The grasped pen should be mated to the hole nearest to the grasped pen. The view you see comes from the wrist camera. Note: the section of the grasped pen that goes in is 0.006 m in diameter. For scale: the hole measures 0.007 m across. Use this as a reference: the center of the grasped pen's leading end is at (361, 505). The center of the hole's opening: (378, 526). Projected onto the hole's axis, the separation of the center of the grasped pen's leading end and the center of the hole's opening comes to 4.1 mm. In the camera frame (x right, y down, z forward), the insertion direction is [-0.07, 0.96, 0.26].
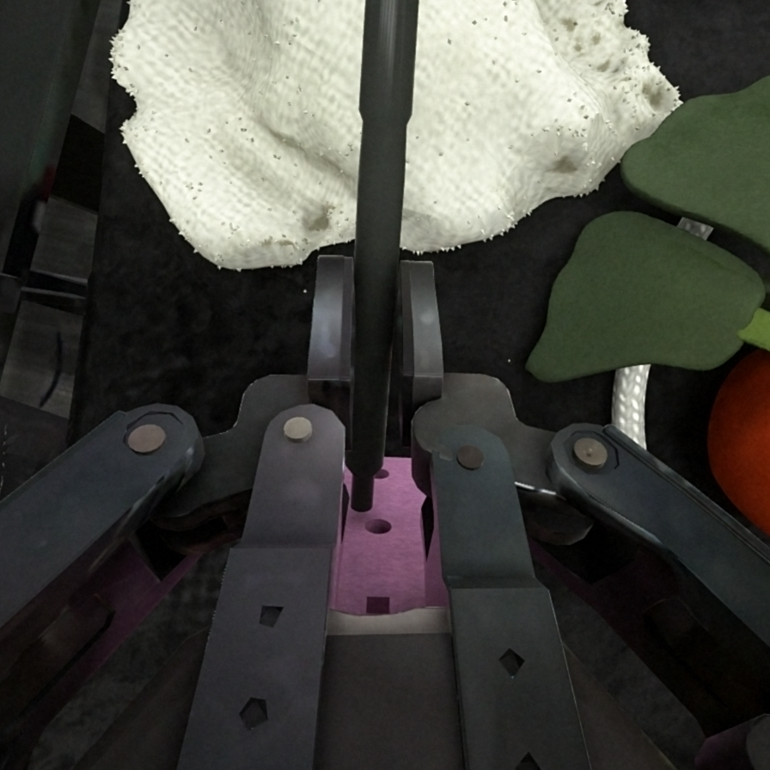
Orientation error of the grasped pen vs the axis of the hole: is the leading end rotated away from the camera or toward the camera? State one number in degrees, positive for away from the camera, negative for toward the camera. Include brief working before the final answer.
If it were straight, the grasped pen would be seen about 59° from end-on
It's seen about 54° from end-on
Its rear end leans 59 - 54 = 5° toward the camera, so its leading end points away from the camera
=> 5

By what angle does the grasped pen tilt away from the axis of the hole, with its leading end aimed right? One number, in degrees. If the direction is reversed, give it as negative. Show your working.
Leading end at (361, 505)
50 mm back along its center line: (372, 326)
If it were straight, that would be at (371, 321)
The difference has a component of 1.9 px right
At about 4.21 px/mm, that's 1.9 / 4.21 = 0.5 mm
Its rear end leans asin(0.5 / 50) = 1° that way, so its leading end points left
=> -1

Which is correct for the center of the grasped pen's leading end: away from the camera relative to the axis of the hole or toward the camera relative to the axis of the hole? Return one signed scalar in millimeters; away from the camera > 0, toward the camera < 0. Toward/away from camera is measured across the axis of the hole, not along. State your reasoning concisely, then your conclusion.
Leading end at (361, 505), hole at (378, 526)
Gap along the axis ≈ 4.1 mm
Pushed straight in, it lands at (360, 519)
Its miss has a component of 6.6 px away from the camera
Scale that way ≈ 2.11 px/mm
Offset = 6.6 / 2.11 = 3.1 mm
=> 3.1

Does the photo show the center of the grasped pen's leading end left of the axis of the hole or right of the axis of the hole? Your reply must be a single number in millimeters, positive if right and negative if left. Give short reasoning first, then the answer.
Leading end at (361, 505), hole at (378, 526)
Gap along the axis ≈ 4.1 mm
Pushed straight in, it lands at (360, 519)
Its miss has a component of 17.9 px left
Scale that way ≈ 3.78 px/mm
Offset = 17.9 / 3.78 = 4.7 mm
=> -4.7

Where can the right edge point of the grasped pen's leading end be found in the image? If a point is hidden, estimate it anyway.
(372, 505)

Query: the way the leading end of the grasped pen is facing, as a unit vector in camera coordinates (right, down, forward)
[-0.08, 0.93, 0.35]
